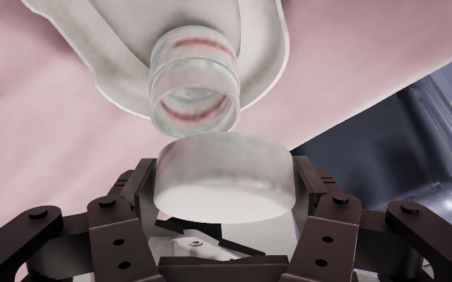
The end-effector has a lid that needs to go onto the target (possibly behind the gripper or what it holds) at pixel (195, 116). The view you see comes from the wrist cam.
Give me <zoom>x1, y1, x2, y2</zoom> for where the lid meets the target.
<zoom>110, 0, 370, 260</zoom>
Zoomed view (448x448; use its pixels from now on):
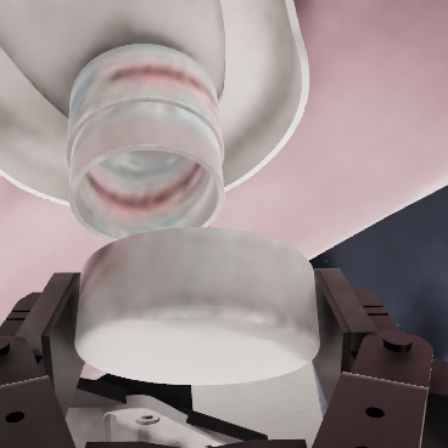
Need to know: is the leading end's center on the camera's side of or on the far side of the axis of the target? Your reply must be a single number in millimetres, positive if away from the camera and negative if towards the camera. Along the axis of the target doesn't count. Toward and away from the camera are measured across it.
-13
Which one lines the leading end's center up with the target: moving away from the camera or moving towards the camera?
Away
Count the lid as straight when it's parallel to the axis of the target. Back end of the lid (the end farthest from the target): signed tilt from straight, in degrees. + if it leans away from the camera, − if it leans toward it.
10°
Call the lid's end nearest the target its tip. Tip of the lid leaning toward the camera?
Yes
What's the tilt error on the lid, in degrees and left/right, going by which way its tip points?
4° right
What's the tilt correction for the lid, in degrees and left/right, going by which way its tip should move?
4° left
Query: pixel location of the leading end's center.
(197, 280)
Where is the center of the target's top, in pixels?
(147, 201)
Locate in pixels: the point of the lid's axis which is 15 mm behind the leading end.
(197, 339)
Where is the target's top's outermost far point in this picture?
(152, 247)
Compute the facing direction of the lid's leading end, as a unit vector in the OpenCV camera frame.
[0.00, -0.89, 0.45]
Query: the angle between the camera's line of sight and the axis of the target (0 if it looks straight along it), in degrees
50°
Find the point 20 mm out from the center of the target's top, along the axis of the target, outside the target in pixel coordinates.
(149, 257)
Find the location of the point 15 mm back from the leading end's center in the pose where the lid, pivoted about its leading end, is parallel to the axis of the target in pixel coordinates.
(202, 335)
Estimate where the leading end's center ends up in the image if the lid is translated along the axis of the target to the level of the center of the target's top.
(187, 169)
